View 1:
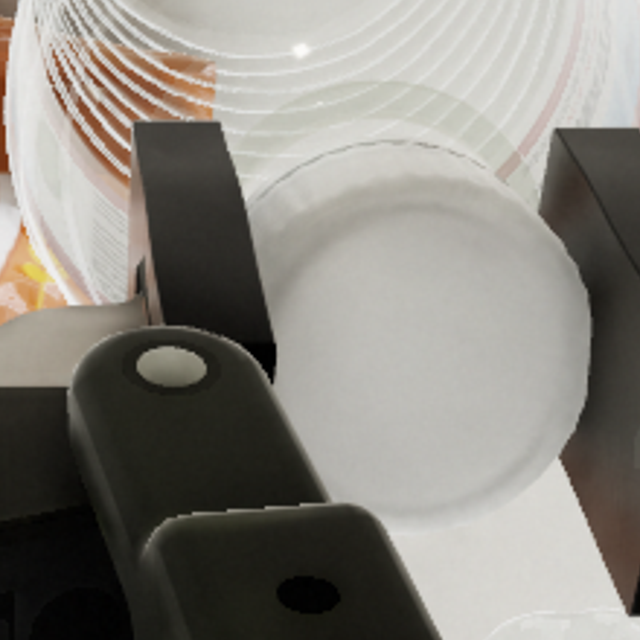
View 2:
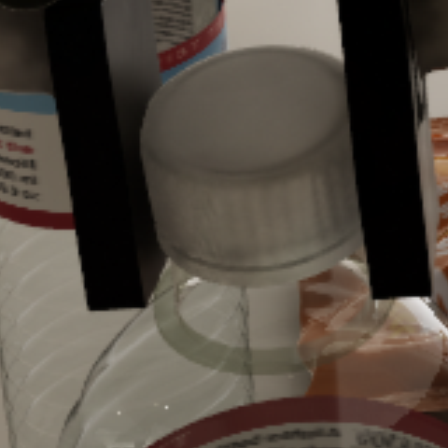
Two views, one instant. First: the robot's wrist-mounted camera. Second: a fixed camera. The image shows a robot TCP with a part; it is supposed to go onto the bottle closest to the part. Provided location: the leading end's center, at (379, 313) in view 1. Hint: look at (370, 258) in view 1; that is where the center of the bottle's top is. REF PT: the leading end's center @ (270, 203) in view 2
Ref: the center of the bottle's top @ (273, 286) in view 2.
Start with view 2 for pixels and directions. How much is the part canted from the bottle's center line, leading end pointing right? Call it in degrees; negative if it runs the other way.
4
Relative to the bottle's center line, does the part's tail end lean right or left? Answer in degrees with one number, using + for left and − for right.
4
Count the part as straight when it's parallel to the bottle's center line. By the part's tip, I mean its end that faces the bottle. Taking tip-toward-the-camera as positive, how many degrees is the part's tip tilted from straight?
-8 degrees
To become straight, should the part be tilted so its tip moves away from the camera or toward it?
It should be tilted so its tip moves toward the camera.
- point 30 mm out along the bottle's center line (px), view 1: (412, 415)
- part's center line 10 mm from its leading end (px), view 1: (401, 348)
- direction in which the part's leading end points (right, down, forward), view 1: [-0.06, -0.35, 0.93]
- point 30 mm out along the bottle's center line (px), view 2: (256, 67)
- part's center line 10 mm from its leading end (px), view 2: (259, 137)
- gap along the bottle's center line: 11.7 mm
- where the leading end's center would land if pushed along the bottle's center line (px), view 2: (277, 286)
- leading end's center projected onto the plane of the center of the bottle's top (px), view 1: (365, 258)
